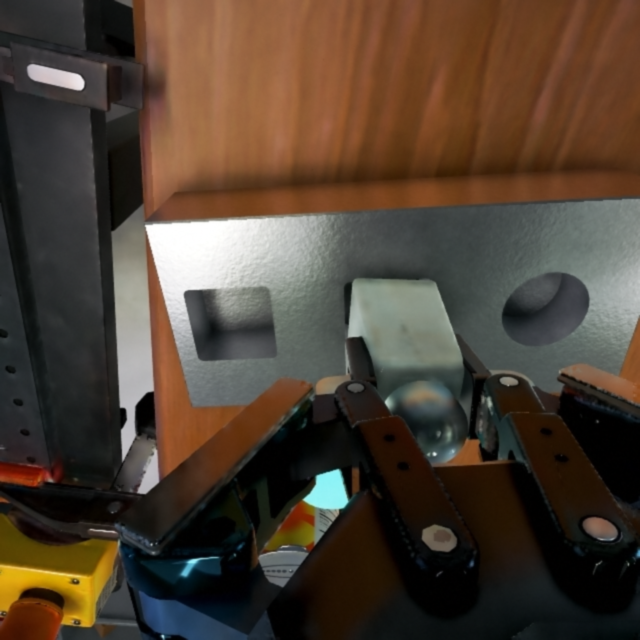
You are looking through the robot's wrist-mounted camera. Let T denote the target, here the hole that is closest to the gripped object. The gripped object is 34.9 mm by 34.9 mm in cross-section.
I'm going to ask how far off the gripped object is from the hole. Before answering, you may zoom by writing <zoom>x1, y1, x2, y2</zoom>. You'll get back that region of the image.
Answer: <zoom>250, 220, 550, 520</zoom>
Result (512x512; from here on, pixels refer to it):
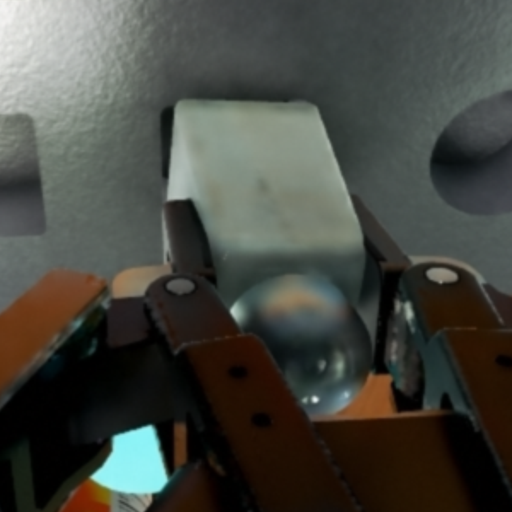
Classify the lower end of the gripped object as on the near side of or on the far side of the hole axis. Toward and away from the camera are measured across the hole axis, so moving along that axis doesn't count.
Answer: Near side
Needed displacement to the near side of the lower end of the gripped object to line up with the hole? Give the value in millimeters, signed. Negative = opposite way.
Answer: -3.0
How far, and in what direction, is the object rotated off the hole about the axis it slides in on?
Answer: 6 degrees clockwise
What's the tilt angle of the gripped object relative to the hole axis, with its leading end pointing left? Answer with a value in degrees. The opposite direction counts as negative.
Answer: 1
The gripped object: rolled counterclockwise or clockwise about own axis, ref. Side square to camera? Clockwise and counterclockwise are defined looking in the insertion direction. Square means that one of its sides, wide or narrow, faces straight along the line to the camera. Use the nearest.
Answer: Clockwise
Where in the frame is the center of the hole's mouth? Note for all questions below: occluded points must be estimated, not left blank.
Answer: (233, 167)
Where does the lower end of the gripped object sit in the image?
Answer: (238, 162)
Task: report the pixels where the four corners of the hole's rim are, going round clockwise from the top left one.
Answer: (159, 106), (311, 99), (301, 224), (163, 230)
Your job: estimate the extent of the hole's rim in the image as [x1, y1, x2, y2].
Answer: [159, 99, 311, 230]
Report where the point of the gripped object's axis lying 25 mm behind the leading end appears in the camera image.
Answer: (255, 216)
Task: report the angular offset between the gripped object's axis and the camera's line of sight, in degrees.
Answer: 31
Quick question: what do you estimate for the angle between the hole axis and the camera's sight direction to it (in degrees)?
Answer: 31
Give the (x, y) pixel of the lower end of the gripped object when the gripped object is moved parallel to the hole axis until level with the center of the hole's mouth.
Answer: (237, 156)
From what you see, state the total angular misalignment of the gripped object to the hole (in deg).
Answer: 1
